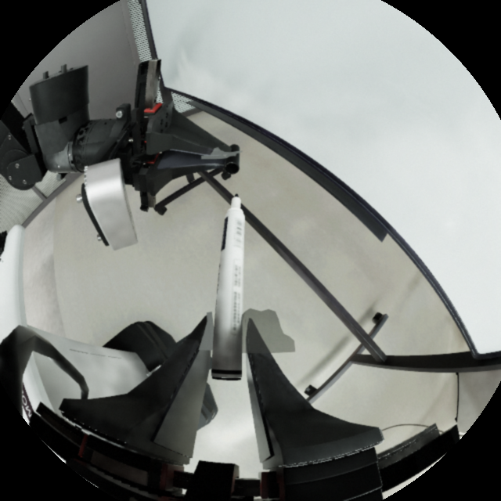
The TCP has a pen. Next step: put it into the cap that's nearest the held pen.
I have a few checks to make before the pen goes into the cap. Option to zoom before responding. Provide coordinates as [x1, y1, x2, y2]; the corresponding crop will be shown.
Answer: [200, 130, 300, 230]
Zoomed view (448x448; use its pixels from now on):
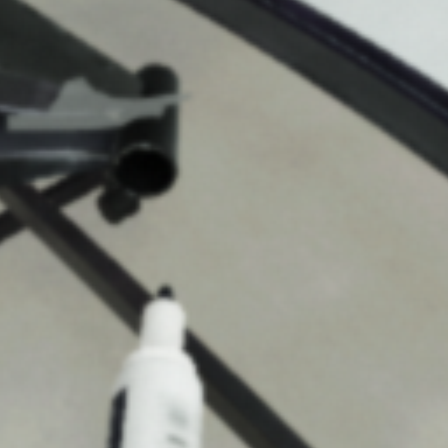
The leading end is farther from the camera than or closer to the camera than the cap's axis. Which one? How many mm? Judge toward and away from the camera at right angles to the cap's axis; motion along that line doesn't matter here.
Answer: 6.6 mm farther
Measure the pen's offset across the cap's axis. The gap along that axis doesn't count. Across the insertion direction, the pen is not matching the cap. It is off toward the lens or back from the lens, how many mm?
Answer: Back from the lens, 6.6 mm.
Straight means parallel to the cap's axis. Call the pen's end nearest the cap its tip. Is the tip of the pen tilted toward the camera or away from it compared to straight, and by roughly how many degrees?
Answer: Away from the camera, 4.2°
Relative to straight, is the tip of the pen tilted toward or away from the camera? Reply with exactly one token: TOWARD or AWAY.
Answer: AWAY
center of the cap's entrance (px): (142, 172)
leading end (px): (166, 286)
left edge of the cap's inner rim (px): (114, 170)
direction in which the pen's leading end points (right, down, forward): [0.00, -0.83, 0.55]
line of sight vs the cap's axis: 36.7°
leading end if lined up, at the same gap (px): (132, 258)
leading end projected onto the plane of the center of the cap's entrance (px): (173, 200)
